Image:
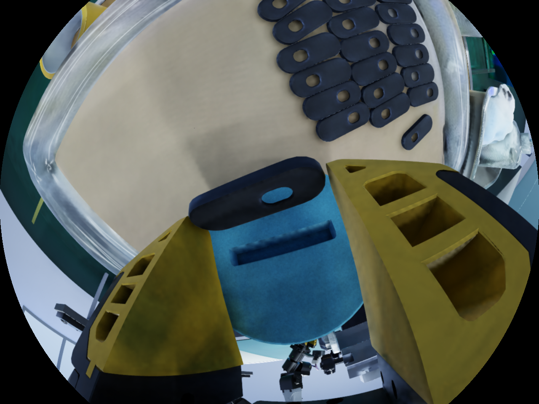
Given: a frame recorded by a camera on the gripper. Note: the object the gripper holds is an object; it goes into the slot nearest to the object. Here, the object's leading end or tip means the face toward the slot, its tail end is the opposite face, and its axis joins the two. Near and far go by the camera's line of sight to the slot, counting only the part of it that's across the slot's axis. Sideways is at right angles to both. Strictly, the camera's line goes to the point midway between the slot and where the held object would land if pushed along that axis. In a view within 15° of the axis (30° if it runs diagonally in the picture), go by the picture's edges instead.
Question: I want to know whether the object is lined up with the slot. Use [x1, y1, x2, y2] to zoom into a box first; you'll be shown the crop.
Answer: [190, 130, 380, 320]
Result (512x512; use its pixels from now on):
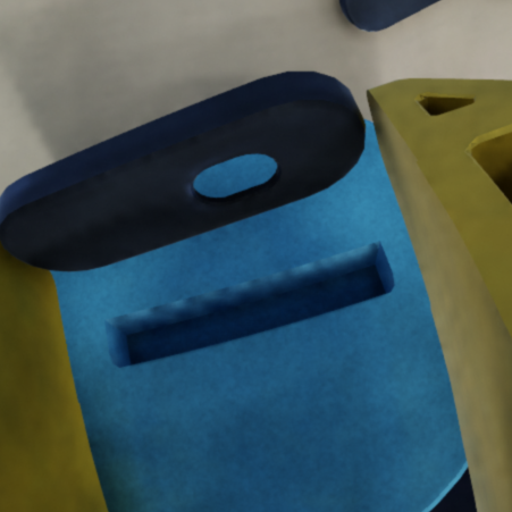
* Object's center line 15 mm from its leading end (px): [152, 168]

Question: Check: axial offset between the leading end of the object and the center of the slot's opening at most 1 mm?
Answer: No
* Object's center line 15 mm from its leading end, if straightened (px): [170, 165]

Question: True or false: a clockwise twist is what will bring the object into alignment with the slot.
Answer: False

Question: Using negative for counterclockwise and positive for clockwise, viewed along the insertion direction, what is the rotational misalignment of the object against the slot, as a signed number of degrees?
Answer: +2°
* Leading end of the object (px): [200, 224]

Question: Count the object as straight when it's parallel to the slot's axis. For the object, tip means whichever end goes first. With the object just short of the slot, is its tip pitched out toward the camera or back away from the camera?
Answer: Out toward the camera

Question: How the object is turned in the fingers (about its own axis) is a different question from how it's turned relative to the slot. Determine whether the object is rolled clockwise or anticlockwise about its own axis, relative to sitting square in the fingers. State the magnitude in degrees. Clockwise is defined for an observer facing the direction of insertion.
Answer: Anticlockwise, 1 deg
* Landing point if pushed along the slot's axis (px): [233, 289]

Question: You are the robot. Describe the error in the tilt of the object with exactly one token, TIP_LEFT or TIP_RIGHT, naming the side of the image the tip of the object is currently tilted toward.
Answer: TIP_RIGHT

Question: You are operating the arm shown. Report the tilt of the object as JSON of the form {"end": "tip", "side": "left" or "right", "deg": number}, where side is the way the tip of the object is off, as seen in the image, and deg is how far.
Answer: {"end": "tip", "side": "right", "deg": 8}
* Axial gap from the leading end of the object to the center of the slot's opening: 28 mm

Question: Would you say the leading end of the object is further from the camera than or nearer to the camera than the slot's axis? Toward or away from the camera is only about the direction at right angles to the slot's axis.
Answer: Further

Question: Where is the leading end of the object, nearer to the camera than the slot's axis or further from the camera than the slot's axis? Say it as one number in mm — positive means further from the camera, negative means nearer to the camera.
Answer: 4
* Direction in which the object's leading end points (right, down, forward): [0.35, 0.49, 0.80]

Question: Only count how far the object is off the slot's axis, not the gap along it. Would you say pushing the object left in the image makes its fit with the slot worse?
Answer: Yes
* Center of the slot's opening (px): [247, 308]
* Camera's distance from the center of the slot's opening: 9.4 cm
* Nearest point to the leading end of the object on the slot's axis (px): [217, 247]
